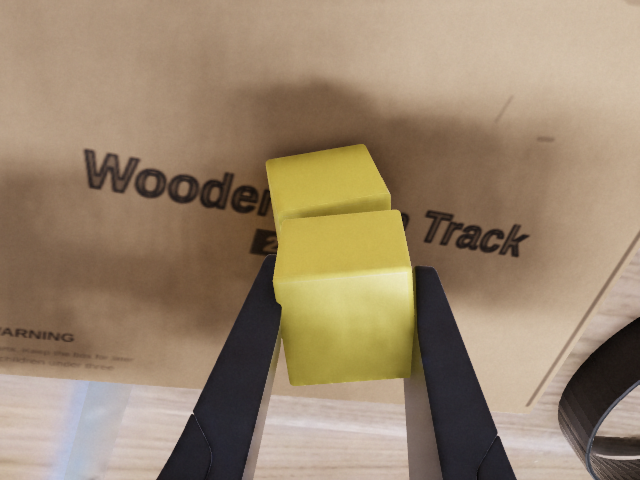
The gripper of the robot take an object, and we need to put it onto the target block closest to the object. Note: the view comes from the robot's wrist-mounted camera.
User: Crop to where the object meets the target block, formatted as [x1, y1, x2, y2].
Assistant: [230, 130, 520, 420]
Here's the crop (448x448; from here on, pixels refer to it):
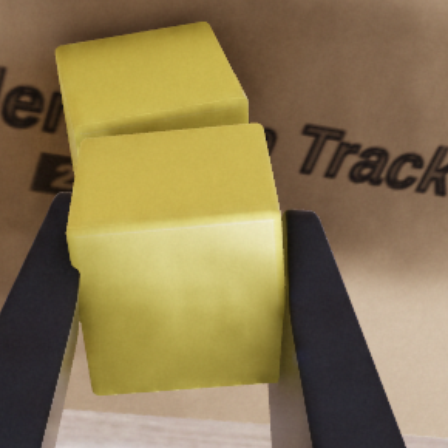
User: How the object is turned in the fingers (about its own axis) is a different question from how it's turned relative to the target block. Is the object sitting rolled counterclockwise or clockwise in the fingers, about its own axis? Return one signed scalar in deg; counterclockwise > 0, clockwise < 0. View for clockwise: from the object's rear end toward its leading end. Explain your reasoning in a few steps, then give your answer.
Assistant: Across its leading end, its midline runs from (91, 215) to (267, 200)
Square in the fingers, that would run from (90, 201) to (267, 214)
So it's rolled about 11° counterclockwise
Final answer: +11
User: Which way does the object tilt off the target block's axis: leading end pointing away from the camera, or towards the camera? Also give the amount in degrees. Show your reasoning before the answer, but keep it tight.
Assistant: Leading end at (178, 208)
20 mm back along its center line: (181, 286)
If it were straight, that would be at (211, 301)
The difference has a component of 21.1 px towards the camera
At about 5.71 px/mm, that's 21.1 / 5.71 = 3.7 mm
Its rear end leans asin(3.7 / 20) = 11° that way, so its leading end points away from the camera
Final answer: away, 11°
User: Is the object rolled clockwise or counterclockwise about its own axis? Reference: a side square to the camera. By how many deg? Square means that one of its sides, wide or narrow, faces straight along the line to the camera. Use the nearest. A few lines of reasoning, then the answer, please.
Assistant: Across its leading end, its midline runs from (91, 215) to (267, 200)
Square to the camera, that would run from (90, 210) to (267, 205)
So it's rolled about 4° counterclockwise
Final answer: counterclockwise, 4°
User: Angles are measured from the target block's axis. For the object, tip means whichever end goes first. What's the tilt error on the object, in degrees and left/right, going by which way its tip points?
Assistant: 9° right
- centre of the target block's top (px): (169, 185)
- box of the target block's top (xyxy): [73, 97, 254, 266]
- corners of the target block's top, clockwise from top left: (73, 129), (250, 97), (254, 235), (94, 266)
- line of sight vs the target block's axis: 38°
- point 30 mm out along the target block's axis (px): (217, 324)
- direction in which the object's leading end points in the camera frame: [0.02, -0.46, 0.89]
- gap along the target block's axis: 6.3 mm
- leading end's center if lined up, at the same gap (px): (178, 210)
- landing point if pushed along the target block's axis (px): (170, 182)
